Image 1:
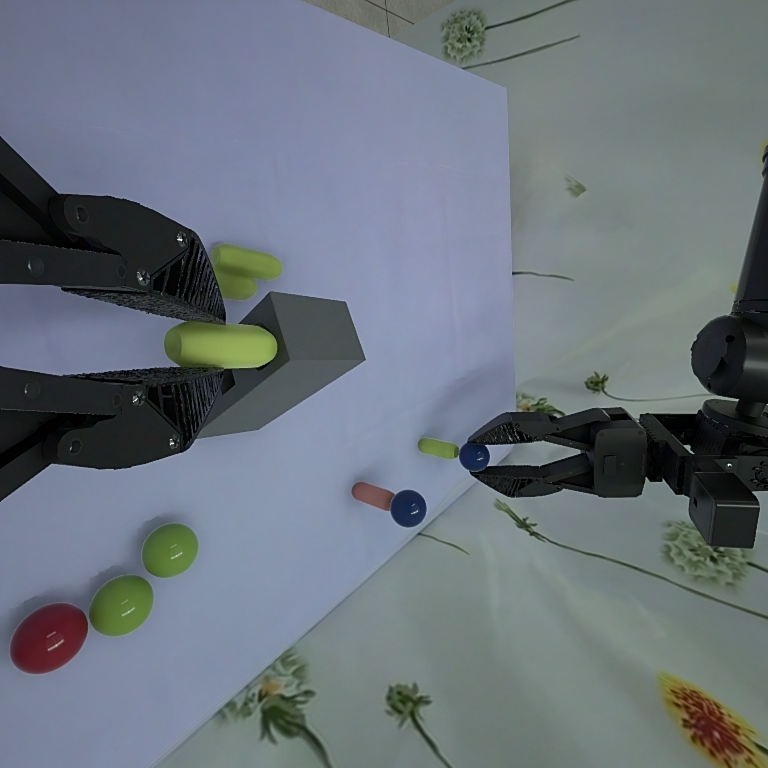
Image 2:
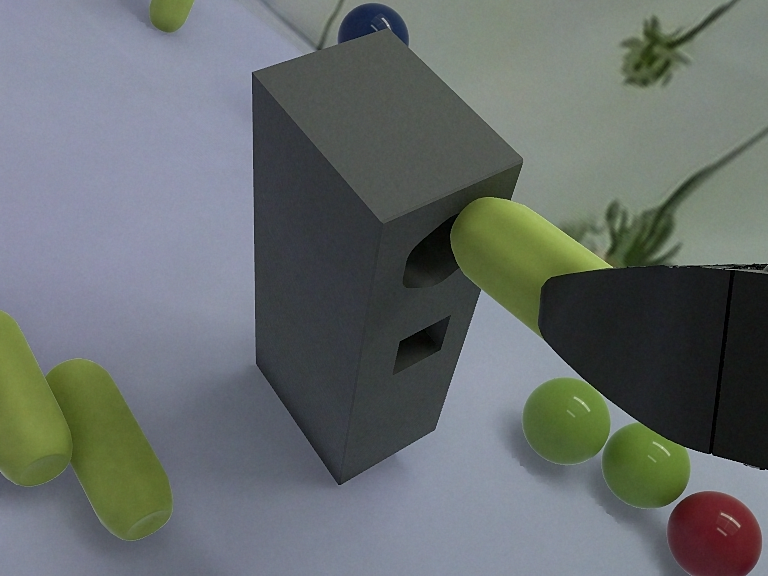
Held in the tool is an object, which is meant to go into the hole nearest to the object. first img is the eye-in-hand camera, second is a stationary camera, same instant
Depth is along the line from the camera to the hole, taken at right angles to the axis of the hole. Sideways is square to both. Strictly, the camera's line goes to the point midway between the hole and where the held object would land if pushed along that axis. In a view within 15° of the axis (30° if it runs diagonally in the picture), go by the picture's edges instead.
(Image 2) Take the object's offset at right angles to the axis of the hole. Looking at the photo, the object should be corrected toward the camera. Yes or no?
No
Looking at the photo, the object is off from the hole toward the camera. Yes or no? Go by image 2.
Yes
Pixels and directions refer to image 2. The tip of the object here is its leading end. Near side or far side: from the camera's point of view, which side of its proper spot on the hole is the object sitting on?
Near side
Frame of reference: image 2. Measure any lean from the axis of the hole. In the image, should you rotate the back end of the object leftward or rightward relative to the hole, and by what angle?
Leftward, 8°
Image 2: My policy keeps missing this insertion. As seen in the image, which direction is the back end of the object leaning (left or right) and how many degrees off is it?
Right, 8 degrees
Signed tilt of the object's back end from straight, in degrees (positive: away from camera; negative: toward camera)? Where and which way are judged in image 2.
-4°
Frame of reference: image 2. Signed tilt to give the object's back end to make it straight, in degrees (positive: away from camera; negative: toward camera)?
+4°
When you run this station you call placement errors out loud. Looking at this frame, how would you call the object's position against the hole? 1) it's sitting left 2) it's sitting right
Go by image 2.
2
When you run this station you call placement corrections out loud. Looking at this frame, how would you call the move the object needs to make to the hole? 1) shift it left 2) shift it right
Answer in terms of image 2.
1
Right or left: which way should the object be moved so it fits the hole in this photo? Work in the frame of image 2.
left
